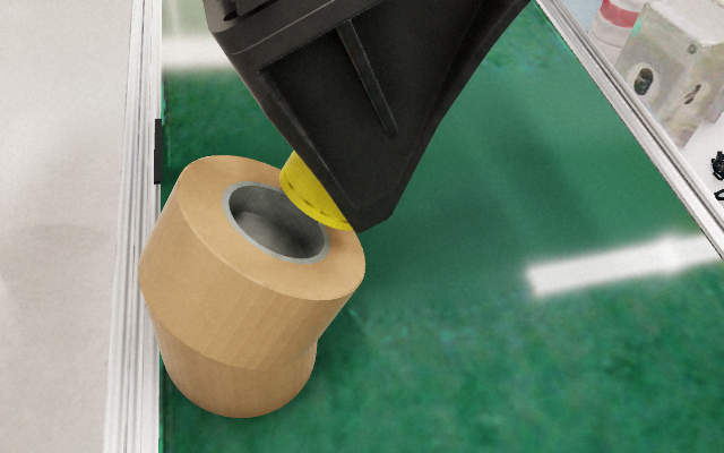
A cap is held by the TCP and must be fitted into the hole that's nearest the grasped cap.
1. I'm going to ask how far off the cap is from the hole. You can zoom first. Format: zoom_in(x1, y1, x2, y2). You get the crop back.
zoom_in(200, 60, 420, 280)
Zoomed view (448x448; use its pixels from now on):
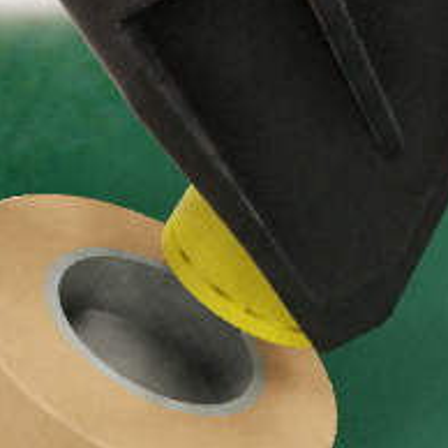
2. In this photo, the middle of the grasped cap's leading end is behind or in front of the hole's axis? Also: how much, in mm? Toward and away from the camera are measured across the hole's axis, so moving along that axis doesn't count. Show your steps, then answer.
Leading end at (249, 280), hole at (159, 327)
Gap along the axis ≈ 11.1 mm
Pushed straight in, it lands at (216, 330)
Its miss has a component of 27.8 px away from the viewer
Scale that way ≈ 3.18 px/mm
Offset = 27.8 / 3.18 = 8.7 mm
Final answer: 8.7 mm behind
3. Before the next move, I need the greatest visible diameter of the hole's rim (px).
218
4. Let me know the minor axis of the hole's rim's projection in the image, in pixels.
113
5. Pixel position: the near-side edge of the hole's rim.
(124, 377)
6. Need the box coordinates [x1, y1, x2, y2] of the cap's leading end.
[160, 216, 333, 349]
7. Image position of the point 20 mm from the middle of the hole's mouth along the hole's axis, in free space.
(219, 230)
